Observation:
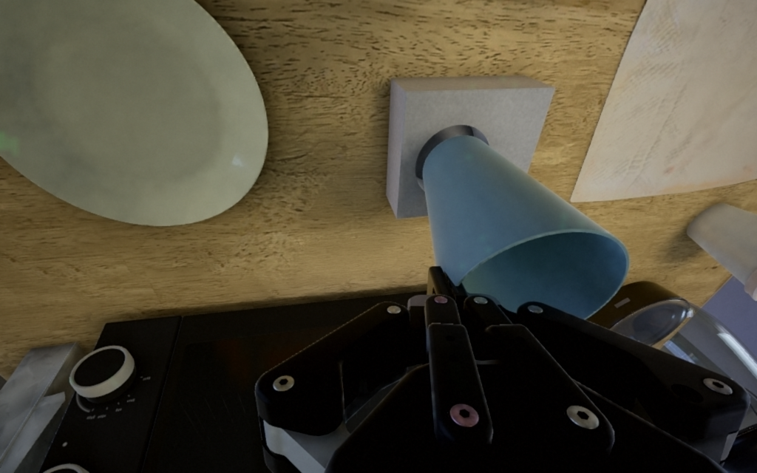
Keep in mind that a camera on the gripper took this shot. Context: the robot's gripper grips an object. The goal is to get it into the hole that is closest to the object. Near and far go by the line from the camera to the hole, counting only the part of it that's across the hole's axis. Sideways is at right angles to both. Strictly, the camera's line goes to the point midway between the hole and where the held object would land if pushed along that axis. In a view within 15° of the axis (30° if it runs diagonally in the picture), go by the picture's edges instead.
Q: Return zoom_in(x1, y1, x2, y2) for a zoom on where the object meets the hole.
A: zoom_in(340, 60, 620, 340)
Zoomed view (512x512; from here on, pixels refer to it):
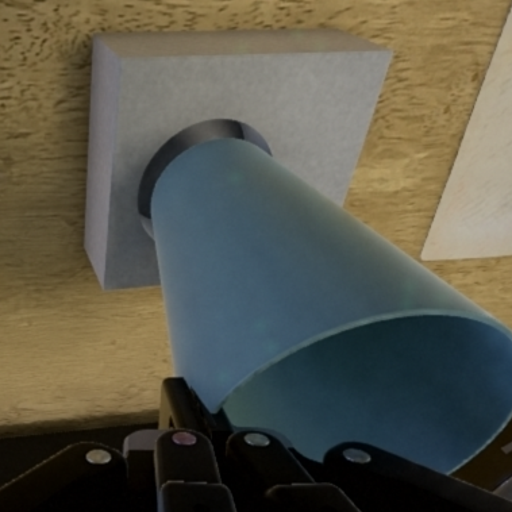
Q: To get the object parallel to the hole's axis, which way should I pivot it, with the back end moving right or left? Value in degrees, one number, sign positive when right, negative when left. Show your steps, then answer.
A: Leading end at (211, 195)
50 mm back along its center line: (252, 265)
If it were straight, that would be at (265, 256)
The difference has a component of 15.7 px left
At about 2.93 px/mm, that's 15.7 / 2.93 = 5.4 mm
Its back end leans asin(5.4 / 50) = 6° that way, so its leading end points right
=> 6
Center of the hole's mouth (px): (206, 190)
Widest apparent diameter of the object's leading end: 130 px
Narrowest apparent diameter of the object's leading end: 101 px
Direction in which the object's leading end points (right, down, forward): [-0.12, -0.66, 0.74]
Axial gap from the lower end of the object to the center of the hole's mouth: 6.0 mm
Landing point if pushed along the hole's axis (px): (206, 189)
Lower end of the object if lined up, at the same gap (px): (211, 196)
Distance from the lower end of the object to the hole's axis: 0.2 mm
